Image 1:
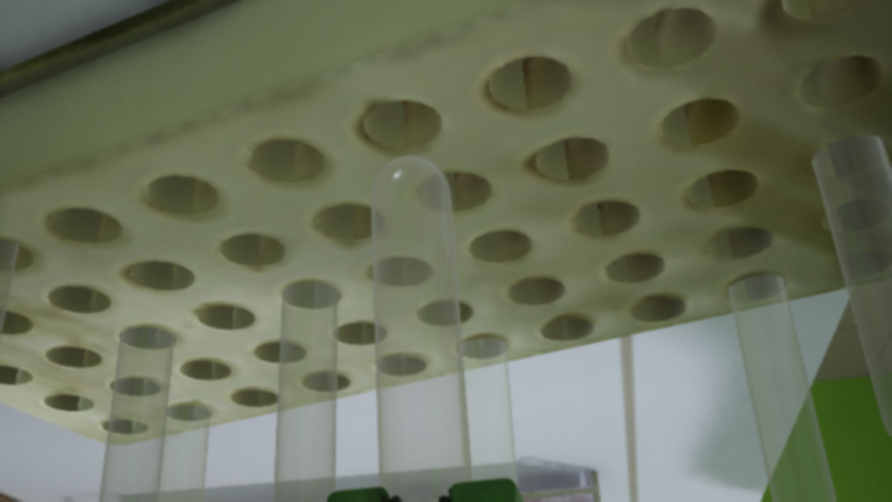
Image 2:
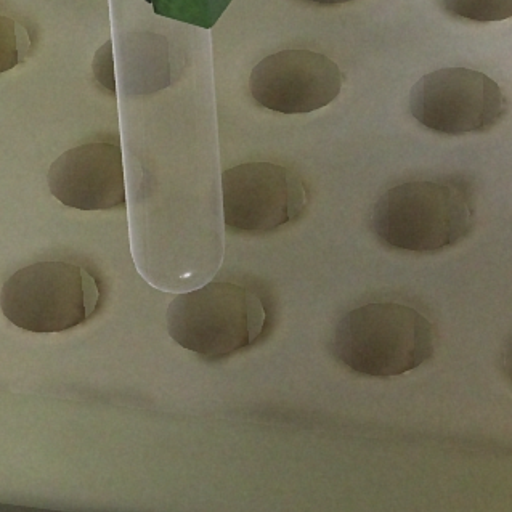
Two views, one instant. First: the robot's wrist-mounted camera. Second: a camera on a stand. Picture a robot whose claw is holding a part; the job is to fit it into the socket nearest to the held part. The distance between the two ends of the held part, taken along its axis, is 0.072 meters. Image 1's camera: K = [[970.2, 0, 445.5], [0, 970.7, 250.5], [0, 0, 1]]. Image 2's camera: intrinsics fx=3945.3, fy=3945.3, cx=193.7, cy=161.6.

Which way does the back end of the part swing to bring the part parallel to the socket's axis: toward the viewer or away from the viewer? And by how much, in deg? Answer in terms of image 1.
toward, 1°

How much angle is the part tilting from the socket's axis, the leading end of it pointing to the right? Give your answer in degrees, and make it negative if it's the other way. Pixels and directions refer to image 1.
-1

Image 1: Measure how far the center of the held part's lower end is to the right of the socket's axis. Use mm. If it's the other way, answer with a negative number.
1

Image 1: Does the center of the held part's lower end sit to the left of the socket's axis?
no

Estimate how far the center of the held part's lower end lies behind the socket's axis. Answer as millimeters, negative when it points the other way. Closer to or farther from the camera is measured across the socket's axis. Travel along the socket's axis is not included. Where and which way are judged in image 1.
-5

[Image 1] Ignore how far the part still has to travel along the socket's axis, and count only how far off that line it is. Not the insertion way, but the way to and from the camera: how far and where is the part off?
5 mm too close to the camera
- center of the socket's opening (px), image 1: (403, 125)
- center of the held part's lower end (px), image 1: (408, 161)
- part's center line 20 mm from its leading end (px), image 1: (415, 286)
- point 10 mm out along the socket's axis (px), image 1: (404, 179)
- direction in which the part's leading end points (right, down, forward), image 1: [-0.06, -0.88, 0.46]
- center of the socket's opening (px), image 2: (214, 317)
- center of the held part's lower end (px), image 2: (180, 280)
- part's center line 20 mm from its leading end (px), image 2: (171, 157)
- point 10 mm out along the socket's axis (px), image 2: (210, 260)
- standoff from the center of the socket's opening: 10 mm
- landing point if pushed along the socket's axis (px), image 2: (185, 338)
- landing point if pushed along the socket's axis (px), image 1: (407, 105)
